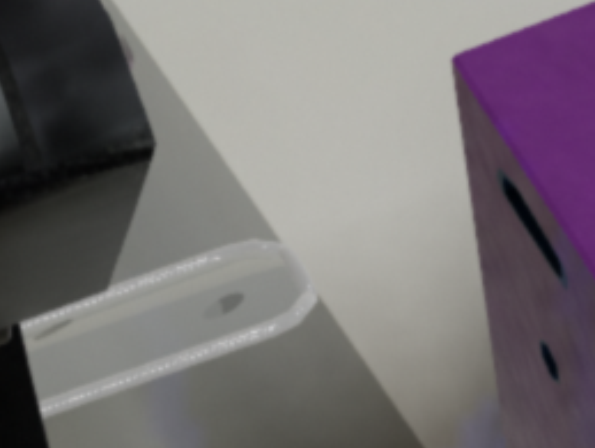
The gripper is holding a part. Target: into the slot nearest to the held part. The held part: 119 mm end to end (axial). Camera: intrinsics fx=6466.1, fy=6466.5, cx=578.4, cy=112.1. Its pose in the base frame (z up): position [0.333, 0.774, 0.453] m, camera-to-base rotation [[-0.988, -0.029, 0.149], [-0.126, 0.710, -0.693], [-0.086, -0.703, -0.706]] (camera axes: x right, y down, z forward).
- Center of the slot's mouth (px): (531, 223)
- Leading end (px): (304, 267)
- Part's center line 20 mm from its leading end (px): (84, 348)
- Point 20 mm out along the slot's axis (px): (316, 307)
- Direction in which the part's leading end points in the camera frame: [0.91, -0.33, 0.25]
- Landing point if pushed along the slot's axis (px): (514, 186)
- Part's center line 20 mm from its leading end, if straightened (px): (86, 353)
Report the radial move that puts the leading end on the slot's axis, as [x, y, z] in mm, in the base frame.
[-1.7, 2.7, -1.7]
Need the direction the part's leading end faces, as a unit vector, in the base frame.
[-0.85, -0.52, -0.02]
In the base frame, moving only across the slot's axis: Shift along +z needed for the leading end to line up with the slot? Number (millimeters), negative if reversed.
-2
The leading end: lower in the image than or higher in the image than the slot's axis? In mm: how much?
Higher, 3 mm
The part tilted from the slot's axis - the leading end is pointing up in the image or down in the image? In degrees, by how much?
Down, 1°
